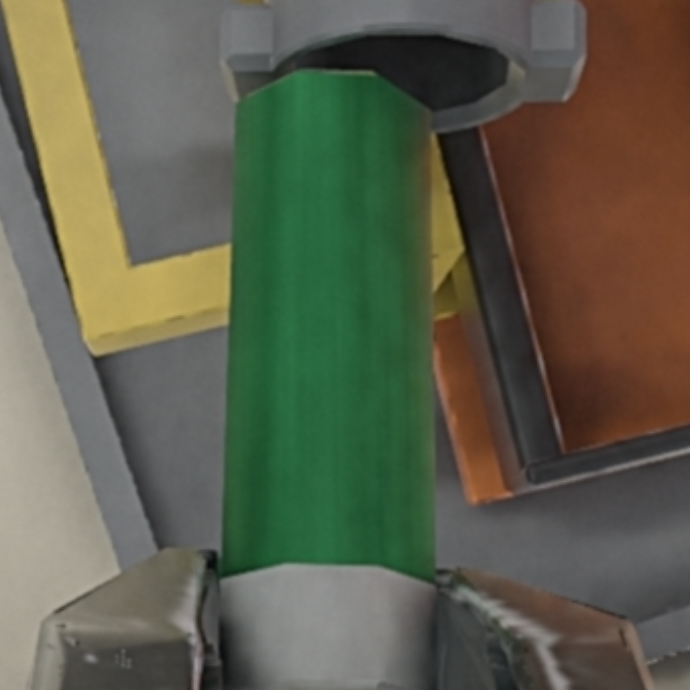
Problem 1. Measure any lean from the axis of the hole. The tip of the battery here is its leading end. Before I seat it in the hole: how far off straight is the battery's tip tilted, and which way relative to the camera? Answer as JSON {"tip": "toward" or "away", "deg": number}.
{"tip": "away", "deg": 10.0}
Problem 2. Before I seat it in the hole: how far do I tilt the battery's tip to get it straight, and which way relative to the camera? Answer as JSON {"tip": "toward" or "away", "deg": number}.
{"tip": "toward", "deg": 10.0}
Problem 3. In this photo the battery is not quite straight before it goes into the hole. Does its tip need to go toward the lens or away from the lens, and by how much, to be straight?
Toward the lens, 10.0°
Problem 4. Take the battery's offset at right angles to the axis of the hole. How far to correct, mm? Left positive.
-5.1 mm
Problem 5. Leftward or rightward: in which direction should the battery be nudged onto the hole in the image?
Rightward
